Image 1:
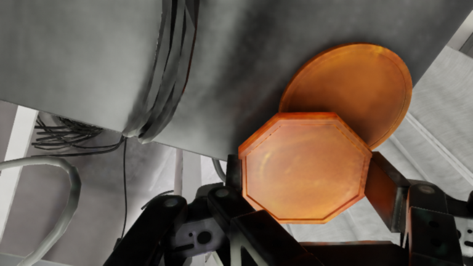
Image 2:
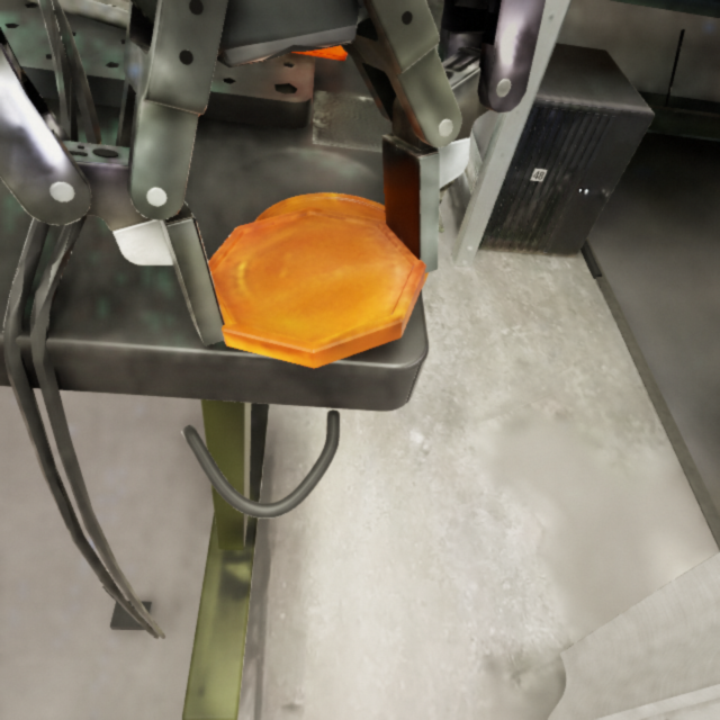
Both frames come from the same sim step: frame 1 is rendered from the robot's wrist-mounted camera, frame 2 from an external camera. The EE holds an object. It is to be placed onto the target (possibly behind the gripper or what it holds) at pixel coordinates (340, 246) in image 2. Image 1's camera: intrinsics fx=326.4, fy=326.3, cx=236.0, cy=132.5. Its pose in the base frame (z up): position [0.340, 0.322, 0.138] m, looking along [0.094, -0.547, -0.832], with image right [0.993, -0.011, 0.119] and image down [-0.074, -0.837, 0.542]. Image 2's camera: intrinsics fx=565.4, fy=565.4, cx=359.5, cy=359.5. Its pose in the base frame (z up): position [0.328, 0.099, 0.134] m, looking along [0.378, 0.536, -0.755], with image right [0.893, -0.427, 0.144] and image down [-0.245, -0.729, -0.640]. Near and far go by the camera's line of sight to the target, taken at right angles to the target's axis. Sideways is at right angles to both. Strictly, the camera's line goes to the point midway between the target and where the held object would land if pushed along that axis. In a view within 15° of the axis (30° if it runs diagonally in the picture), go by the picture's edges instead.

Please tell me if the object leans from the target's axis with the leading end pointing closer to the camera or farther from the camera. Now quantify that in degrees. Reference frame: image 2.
1 degree closer

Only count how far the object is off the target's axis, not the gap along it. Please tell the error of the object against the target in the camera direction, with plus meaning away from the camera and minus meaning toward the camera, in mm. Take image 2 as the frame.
-34 mm

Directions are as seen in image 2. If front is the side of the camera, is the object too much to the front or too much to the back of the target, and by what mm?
Too much to the front, 34 mm.

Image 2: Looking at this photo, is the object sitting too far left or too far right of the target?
It's sitting too far left.

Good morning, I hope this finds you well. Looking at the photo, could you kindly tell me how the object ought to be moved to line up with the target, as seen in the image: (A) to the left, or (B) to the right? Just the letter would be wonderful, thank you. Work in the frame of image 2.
B
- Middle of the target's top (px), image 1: (346, 110)
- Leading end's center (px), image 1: (301, 168)
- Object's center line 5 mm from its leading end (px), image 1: (303, 174)
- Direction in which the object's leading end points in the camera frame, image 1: [0.01, -0.47, 0.88]
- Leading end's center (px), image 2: (313, 287)
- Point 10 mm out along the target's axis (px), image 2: (344, 223)
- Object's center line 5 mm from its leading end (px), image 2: (312, 274)
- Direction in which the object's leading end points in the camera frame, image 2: [0.01, 0.66, 0.75]
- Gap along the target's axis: 10 mm
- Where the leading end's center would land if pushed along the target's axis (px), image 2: (310, 309)
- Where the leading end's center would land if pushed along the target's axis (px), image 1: (296, 156)

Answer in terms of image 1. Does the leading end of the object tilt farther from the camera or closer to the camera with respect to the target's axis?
Farther

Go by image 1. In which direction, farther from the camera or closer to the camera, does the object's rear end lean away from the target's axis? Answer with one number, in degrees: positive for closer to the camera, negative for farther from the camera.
+8
